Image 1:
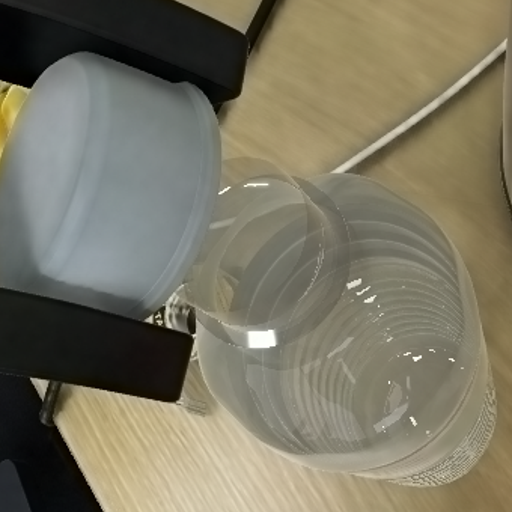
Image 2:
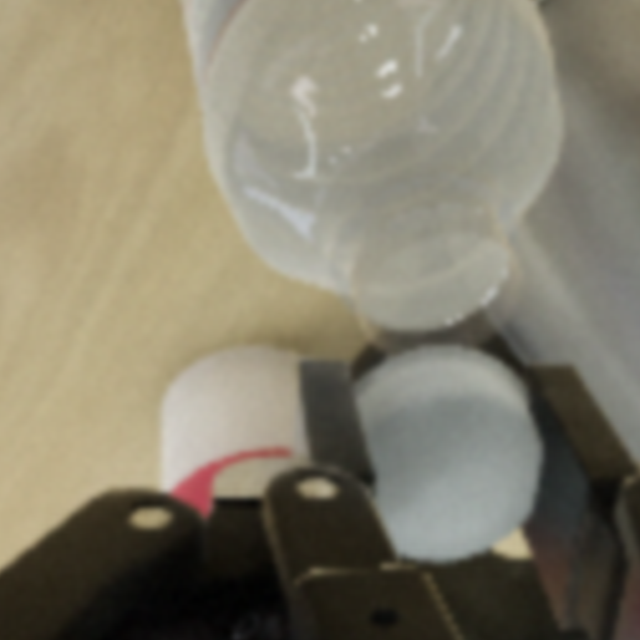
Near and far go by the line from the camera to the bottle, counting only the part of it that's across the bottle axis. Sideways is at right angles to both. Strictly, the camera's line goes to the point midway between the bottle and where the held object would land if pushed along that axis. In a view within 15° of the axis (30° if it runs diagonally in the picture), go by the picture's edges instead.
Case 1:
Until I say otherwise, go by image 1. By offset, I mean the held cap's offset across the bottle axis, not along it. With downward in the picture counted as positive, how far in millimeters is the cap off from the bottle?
+3.7 mm
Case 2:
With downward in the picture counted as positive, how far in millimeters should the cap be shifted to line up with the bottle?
-3.7 mm
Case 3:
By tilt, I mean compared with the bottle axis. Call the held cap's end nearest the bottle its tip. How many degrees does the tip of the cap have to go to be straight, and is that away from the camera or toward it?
14°, away from the camera
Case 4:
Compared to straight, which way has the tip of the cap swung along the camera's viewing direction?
Toward the camera
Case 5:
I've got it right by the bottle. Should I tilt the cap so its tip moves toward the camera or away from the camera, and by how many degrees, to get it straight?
Tip away from the camera, 14°
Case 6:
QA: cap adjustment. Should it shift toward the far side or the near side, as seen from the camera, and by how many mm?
Far side, 6.3 mm
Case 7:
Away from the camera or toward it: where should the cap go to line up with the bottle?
Away from it
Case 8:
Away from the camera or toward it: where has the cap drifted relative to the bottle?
Toward it
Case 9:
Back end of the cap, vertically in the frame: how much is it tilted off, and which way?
13°, down
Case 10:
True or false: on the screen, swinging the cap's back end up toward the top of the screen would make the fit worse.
False
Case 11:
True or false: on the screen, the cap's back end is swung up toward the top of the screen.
False
